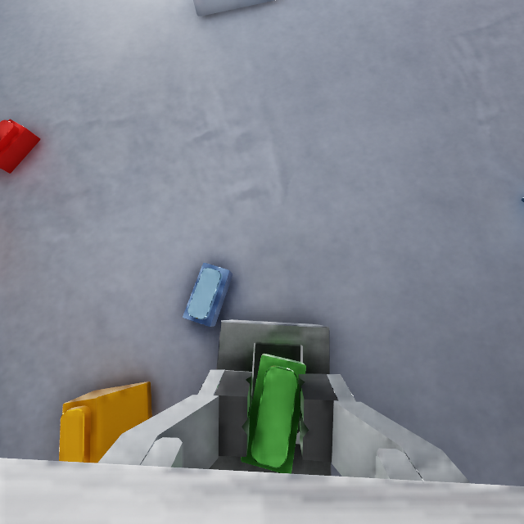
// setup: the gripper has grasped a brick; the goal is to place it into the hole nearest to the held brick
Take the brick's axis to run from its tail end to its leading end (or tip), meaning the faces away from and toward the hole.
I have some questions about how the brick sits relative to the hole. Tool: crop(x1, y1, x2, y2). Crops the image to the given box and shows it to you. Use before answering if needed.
crop(190, 320, 370, 500)
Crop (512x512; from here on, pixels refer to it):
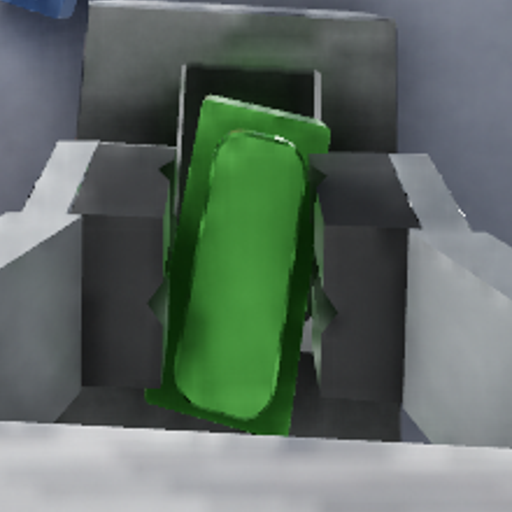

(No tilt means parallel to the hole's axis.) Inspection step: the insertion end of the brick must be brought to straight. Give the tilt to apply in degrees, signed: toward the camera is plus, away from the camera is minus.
6°

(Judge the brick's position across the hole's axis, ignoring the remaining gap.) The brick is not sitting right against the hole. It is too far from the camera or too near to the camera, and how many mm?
Too far from the camera, by 2 mm.

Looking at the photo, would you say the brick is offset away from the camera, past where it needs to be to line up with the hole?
Yes

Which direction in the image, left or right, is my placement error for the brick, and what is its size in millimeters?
Left, 1 mm

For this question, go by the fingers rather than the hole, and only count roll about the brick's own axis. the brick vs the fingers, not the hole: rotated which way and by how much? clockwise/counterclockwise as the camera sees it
clockwise, 10°

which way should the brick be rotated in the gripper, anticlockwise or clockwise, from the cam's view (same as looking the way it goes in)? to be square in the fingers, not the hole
anticlockwise

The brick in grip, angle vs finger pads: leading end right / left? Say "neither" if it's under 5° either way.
neither

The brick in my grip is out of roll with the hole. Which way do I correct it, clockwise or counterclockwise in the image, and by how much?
Counterclockwise, by 9°.

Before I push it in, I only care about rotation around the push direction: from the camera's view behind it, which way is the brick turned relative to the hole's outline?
Clockwise

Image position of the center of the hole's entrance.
(246, 200)

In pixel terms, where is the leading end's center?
(241, 236)

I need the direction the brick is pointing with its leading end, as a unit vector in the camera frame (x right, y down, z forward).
[0.04, 0.33, 0.94]

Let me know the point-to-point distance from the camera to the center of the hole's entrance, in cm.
10.8 cm

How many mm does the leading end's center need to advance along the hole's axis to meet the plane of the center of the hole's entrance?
9 mm

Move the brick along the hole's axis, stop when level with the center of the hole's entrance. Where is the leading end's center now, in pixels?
(240, 214)
